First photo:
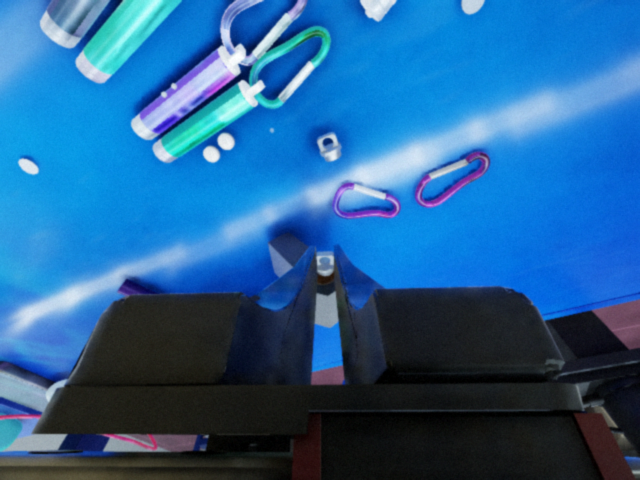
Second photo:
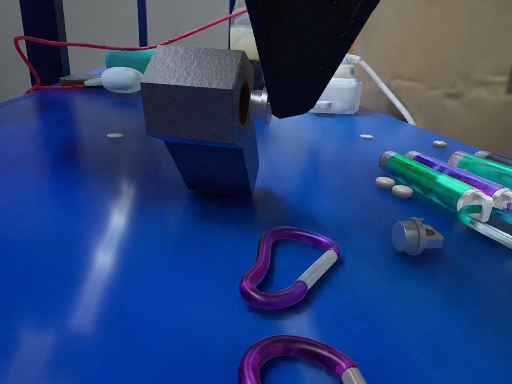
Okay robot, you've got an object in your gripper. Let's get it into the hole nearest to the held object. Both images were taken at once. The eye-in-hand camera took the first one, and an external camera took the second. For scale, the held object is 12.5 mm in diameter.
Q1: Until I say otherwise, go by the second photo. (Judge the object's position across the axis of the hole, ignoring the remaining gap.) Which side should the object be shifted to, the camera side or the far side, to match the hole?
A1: The far side, 1.6 mm.

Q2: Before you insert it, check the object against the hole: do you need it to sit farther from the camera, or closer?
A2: Farther
